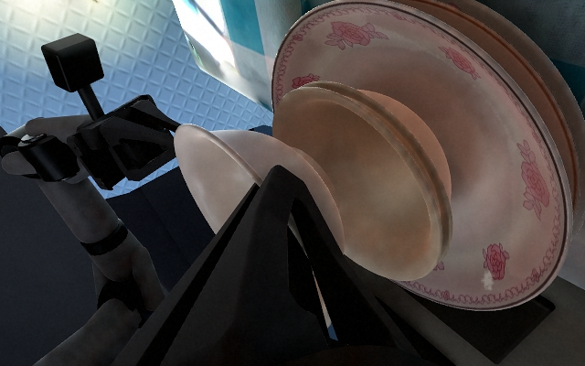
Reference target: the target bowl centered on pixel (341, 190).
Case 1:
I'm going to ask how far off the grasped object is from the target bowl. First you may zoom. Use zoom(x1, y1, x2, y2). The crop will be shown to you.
zoom(190, 10, 530, 350)
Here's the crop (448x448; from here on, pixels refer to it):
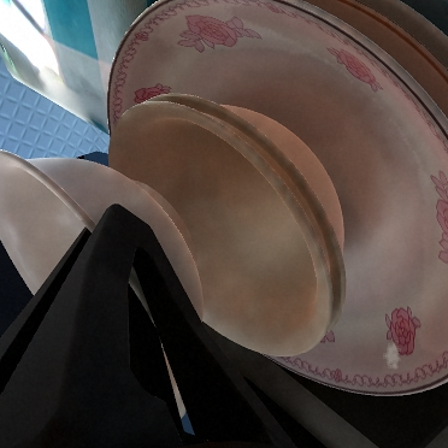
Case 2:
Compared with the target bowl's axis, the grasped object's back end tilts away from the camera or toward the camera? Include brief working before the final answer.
If it were straight, the grasped object would be seen about 66° from end-on
It's seen about 62° from end-on
Its back end leans 66 - 62 = 4° toward the camera, so its leading end points away from the camera
=> Toward
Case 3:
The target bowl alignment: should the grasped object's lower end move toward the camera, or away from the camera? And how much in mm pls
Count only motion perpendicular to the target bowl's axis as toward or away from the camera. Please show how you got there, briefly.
Leading end at (153,231), target bowl at (198,237)
Gap along the axis ≈ 10.7 mm
Pushed straight in, it lands at (171,218)
Its miss has a component of 9.9 px away from the camera
Scale that way ≈ 1.15 px/mm
Offset = 9.9 / 1.15 = 8.6 mm
=> Toward, 8.6 mm
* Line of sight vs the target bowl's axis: 61°
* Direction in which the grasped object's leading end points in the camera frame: [0.73, -0.52, 0.44]
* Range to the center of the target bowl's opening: 17.8 cm
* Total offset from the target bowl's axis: 15.6 mm
